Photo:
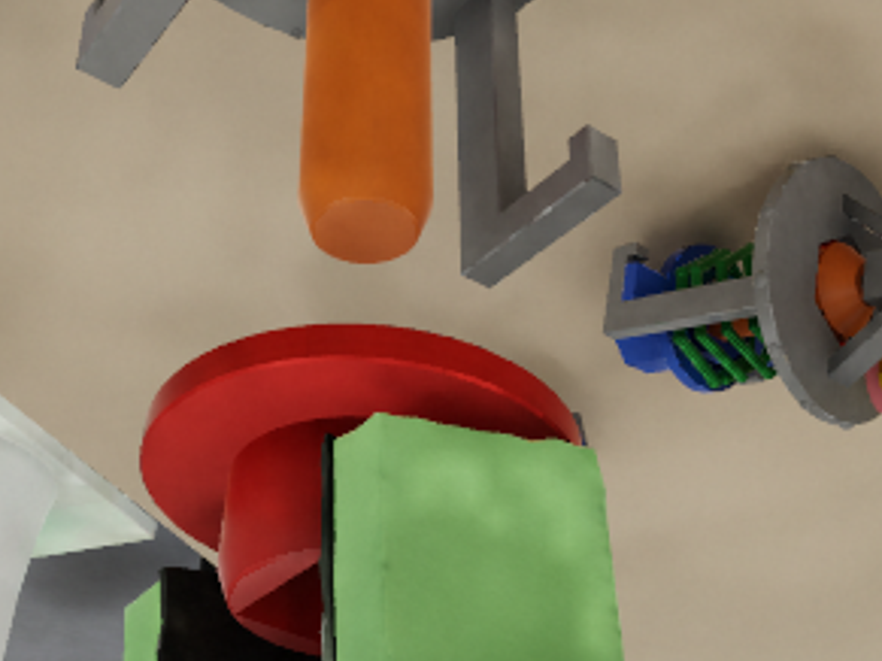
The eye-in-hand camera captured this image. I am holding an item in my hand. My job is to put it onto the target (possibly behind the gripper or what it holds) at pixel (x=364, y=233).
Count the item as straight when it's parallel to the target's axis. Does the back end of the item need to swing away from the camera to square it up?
Yes
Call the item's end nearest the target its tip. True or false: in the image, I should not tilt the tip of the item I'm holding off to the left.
False
